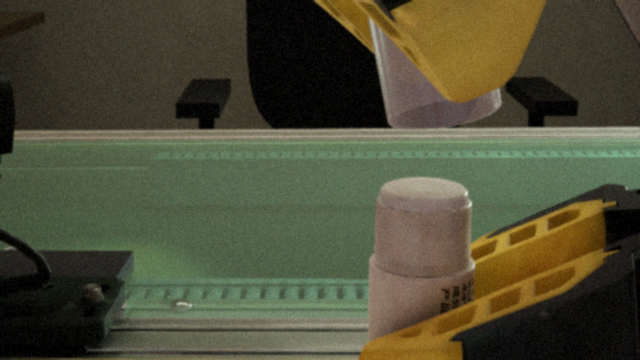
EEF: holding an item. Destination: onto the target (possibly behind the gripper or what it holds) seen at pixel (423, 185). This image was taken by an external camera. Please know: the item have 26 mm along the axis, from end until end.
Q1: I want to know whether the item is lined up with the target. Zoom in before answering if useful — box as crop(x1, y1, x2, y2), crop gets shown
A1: crop(360, 60, 560, 260)
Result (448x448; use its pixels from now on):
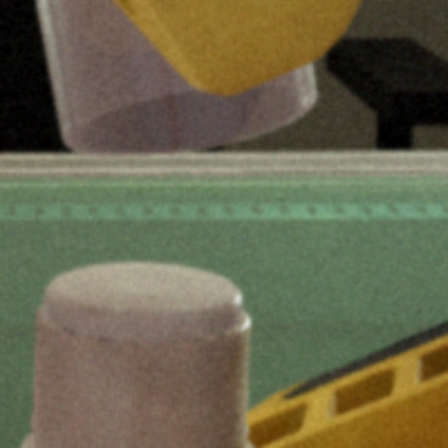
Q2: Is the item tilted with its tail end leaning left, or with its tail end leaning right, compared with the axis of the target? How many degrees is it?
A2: 10.6 degrees left
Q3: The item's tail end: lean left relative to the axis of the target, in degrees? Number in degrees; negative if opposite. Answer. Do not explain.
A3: 10.6
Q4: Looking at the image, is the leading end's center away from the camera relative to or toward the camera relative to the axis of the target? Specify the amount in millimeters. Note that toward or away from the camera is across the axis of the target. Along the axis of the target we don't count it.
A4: 8.3 mm toward
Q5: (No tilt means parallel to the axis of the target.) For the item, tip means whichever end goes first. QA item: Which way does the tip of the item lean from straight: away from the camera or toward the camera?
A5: The tip leans 3.9° away from the camera.
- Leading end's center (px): (189, 119)
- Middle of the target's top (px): (142, 280)
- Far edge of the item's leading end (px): (187, 89)
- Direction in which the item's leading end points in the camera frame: [0.19, 0.94, 0.28]
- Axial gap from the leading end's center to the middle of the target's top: 18.6 mm
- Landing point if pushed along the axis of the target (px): (184, 301)
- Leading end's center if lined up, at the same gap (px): (146, 104)
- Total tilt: 11.2 degrees
